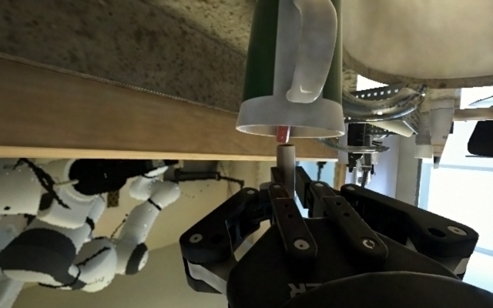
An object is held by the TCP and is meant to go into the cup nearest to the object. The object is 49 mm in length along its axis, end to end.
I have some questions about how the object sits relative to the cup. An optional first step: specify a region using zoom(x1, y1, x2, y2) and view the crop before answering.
zoom(210, 90, 390, 270)
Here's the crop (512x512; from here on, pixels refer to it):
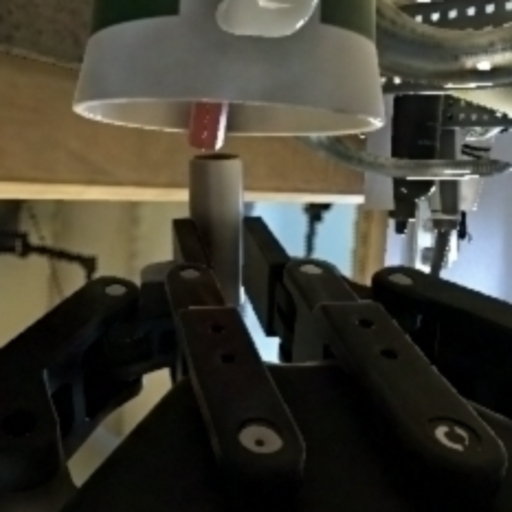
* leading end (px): (215, 156)
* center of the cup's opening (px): (218, 120)
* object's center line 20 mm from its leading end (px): (216, 218)
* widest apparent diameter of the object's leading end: 55 px
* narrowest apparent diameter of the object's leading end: 7 px
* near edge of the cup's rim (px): (220, 100)
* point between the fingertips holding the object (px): (214, 246)
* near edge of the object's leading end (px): (215, 160)
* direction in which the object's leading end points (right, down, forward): [-0.05, -0.98, -0.17]
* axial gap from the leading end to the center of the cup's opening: 11.4 mm
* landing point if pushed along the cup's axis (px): (218, 120)
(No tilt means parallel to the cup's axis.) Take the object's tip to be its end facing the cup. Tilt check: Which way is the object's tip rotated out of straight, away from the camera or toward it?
The tip is rotated 10° toward the camera.
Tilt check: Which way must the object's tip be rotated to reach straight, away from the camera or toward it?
The tip must be rotated 10° away from the camera.
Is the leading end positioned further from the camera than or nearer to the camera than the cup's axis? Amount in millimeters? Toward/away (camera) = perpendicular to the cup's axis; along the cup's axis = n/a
Hard to tell from this view: somewhere between 7.0 mm nearer and 20.0 mm further. A closer look or another angle would help.
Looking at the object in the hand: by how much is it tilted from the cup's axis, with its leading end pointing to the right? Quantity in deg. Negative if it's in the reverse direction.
-4
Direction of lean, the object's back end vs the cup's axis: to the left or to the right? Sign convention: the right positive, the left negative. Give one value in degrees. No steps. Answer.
4
